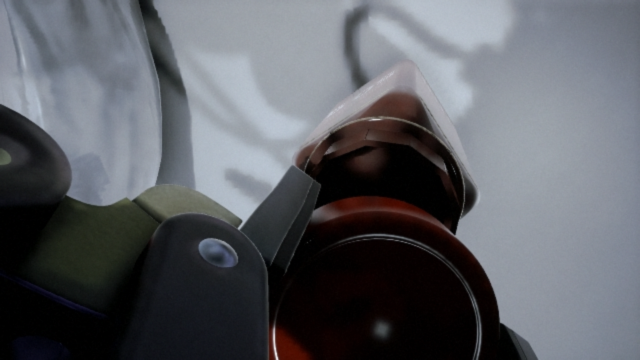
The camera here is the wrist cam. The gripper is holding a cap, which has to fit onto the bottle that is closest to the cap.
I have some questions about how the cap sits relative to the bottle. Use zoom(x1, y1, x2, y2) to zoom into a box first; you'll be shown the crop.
zoom(150, 20, 490, 360)
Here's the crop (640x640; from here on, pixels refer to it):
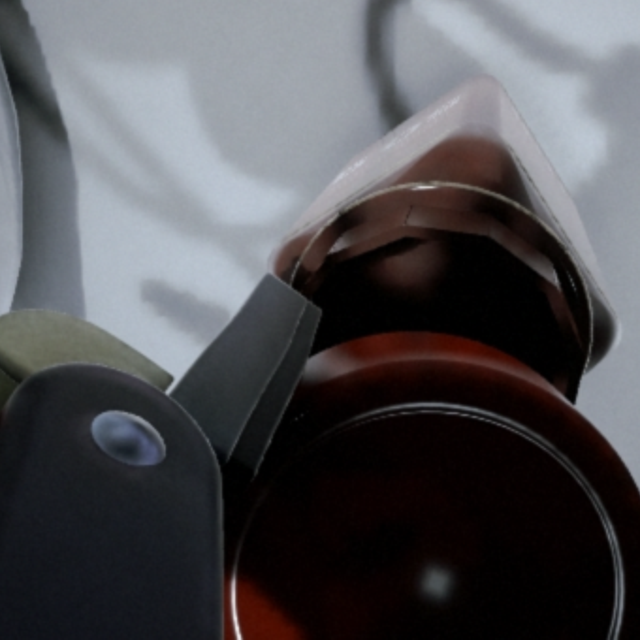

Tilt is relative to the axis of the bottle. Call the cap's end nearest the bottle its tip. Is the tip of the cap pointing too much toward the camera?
No

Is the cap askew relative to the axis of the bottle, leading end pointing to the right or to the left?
left

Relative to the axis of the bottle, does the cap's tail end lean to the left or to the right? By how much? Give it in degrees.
9° right

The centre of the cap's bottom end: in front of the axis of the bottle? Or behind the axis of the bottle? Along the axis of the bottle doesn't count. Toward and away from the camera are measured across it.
behind

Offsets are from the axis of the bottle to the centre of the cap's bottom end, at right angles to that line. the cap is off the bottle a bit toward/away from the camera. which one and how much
away, 10.3 mm

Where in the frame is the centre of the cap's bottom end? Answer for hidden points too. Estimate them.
[409, 529]

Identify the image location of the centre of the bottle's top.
[425, 372]

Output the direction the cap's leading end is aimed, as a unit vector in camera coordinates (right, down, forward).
[0.01, -0.12, 0.99]

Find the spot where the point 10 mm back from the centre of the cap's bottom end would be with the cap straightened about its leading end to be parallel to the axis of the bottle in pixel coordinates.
[399, 592]

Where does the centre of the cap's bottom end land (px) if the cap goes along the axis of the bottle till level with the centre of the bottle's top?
[422, 444]
